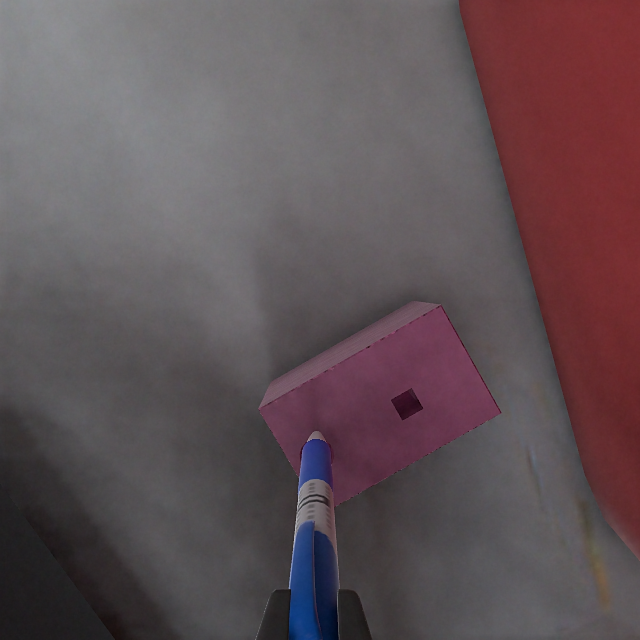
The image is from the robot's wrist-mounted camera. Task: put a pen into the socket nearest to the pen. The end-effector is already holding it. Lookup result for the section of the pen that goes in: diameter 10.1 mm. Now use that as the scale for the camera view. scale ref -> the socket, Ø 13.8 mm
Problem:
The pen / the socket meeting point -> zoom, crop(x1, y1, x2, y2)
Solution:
crop(280, 360, 400, 480)
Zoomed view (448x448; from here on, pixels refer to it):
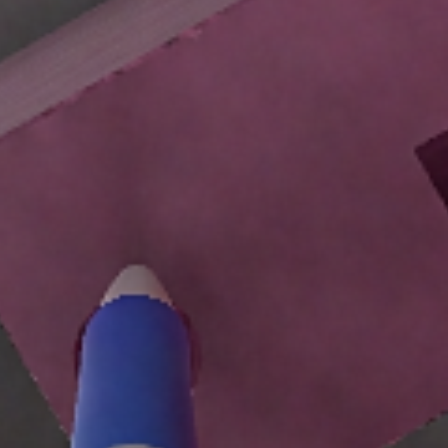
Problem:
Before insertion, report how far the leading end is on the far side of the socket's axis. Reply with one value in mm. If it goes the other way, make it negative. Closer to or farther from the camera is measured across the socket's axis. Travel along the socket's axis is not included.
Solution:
-8.7
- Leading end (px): (137, 284)
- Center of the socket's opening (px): (137, 356)
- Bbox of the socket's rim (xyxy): [72, 292, 202, 420]
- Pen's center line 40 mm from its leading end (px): (134, 412)
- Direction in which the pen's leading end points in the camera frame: [0.00, -0.06, 1.00]
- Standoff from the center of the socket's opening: 3.0 mm
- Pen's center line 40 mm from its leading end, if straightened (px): (138, 413)
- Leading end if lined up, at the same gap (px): (137, 365)
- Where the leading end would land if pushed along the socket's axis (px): (137, 276)
